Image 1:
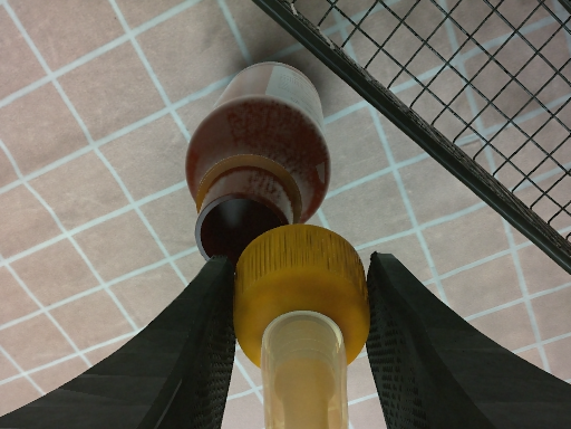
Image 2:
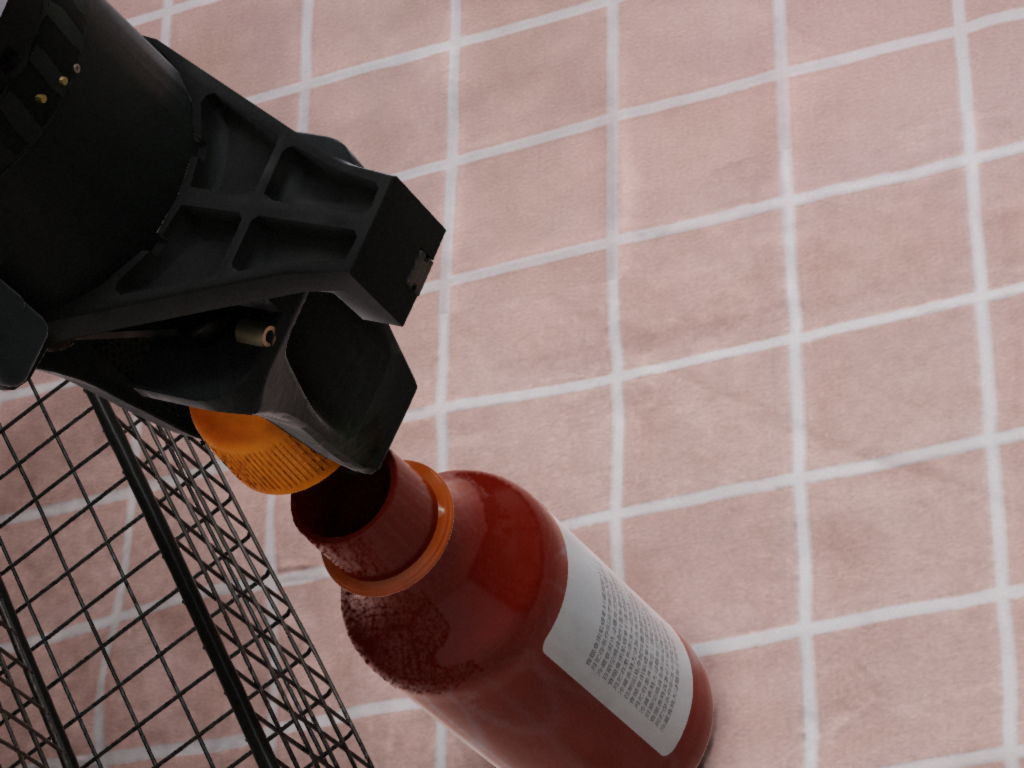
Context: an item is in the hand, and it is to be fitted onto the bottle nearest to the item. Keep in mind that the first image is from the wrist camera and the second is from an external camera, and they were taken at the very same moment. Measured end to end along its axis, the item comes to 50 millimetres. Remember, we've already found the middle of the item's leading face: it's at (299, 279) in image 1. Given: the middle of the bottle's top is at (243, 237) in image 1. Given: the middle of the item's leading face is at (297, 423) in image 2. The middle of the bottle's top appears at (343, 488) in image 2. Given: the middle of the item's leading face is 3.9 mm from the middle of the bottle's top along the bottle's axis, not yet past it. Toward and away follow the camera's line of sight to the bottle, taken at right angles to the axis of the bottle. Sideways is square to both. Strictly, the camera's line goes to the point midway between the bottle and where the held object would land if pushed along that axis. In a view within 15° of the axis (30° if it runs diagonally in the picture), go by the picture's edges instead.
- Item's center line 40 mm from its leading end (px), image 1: (303, 413)
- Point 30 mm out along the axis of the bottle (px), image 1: (227, 313)
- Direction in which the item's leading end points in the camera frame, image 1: [0.01, -0.46, 0.89]
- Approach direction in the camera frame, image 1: [0.02, -0.44, 0.90]
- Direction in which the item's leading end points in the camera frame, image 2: [0.43, 0.47, 0.77]
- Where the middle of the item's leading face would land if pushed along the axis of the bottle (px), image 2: (306, 432)
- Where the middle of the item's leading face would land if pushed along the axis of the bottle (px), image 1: (299, 271)
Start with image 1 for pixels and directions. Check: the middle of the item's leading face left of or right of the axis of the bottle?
Right
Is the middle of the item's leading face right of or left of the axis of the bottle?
Right
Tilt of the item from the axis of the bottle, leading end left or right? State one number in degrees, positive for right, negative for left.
-1
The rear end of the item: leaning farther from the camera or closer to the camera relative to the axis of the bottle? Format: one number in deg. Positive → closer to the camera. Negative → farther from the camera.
-1
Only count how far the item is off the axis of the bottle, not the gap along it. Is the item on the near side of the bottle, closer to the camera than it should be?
No
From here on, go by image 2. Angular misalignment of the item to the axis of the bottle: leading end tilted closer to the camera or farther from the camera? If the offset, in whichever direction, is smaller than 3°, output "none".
none
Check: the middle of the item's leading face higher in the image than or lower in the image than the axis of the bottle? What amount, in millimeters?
Higher, 3.7 mm
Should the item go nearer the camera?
Yes
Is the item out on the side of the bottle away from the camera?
Yes
